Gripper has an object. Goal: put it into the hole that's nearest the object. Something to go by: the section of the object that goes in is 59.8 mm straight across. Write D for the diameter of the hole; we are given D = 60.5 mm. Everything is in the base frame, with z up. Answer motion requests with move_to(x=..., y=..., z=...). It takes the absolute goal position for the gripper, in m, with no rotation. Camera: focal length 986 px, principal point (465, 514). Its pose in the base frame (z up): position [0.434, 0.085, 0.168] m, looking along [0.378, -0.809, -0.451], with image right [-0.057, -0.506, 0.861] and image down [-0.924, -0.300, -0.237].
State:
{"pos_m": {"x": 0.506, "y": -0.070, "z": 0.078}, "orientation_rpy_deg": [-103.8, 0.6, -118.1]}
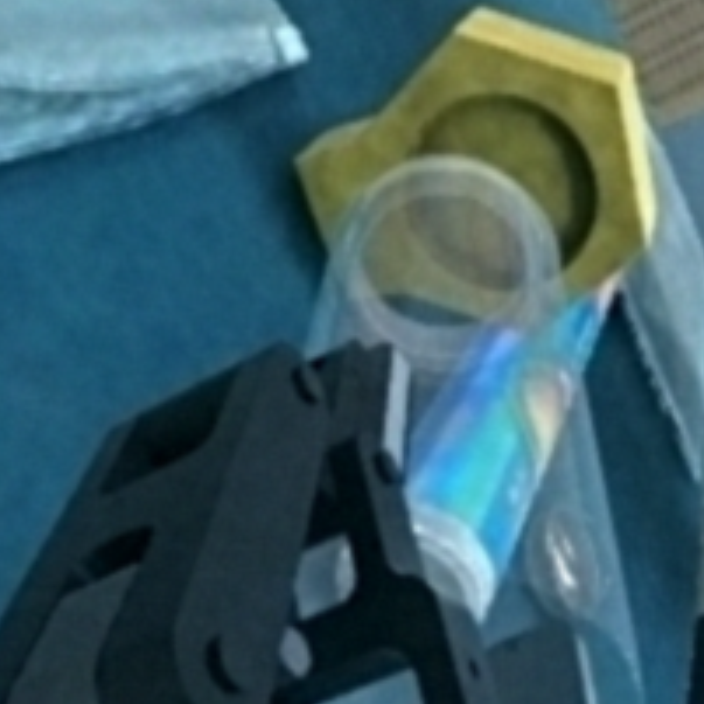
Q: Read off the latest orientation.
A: [-103.8, 0.6, -118.1]
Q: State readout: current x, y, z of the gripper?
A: {"x": 0.506, "y": -0.070, "z": 0.078}
